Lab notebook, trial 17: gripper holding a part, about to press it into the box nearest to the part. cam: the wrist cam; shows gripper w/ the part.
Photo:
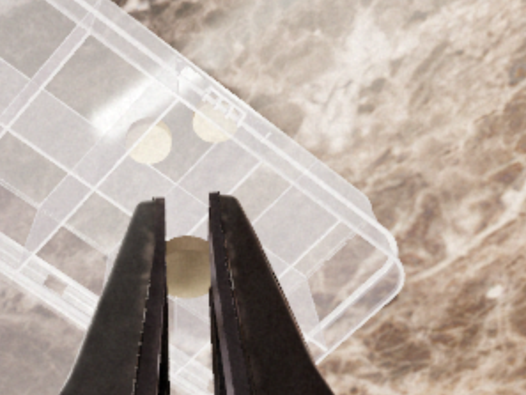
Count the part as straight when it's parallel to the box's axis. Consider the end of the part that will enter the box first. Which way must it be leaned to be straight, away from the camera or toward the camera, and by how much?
Away from the camera, 5°

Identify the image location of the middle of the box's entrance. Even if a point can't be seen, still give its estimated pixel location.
[177, 174]

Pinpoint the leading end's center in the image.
[186, 251]

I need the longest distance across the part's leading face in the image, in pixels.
62 px

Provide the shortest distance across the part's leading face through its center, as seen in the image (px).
46 px

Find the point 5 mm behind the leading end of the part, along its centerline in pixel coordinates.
[187, 278]

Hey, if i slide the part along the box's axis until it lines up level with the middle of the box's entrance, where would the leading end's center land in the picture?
[184, 174]

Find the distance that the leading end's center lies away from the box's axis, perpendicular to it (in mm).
2 mm
